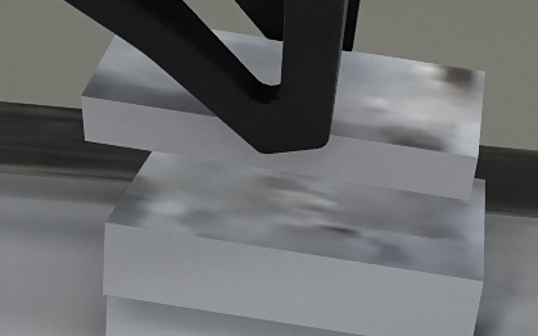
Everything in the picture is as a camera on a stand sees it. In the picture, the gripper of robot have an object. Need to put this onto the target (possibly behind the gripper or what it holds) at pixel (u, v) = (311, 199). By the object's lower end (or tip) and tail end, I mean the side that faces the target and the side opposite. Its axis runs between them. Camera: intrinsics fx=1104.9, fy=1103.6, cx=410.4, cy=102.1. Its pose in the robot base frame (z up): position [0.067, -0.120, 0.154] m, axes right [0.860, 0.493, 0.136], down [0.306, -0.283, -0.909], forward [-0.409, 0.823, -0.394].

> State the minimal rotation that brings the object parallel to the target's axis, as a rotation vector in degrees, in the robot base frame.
[-13, -6, 0]
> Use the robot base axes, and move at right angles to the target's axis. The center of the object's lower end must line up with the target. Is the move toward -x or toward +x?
+x
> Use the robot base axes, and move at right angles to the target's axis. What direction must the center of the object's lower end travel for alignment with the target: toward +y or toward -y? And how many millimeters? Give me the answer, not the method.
+y, 2.9 mm
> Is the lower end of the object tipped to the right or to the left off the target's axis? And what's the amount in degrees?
right, 2°
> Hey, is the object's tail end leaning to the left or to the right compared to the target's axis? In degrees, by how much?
left, 2°
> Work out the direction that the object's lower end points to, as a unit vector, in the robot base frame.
[-0.11, 0.23, -0.97]
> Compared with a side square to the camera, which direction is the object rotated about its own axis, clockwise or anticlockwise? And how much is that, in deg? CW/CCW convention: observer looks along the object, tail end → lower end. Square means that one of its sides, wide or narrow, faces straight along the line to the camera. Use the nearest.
clockwise, 9°
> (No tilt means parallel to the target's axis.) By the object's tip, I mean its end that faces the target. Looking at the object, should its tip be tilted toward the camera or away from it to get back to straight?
toward
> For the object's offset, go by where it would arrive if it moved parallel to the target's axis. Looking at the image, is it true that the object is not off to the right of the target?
Yes
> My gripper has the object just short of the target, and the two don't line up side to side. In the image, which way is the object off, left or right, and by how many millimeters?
Left, 6.2 mm
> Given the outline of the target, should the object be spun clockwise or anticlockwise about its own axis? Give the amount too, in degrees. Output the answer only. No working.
0°
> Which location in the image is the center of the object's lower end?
[290, 126]
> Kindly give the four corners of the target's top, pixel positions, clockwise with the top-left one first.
[165, 129], [486, 179], [485, 282], [102, 223]
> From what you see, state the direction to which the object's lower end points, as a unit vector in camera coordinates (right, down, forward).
[-0.11, 0.78, 0.61]
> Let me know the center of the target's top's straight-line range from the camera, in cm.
24.4 cm
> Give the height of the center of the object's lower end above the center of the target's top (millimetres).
16.9 mm
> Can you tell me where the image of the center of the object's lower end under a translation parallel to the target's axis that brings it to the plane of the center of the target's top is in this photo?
[283, 195]
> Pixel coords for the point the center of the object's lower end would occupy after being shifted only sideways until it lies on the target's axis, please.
[319, 130]
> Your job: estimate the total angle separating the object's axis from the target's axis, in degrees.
15°
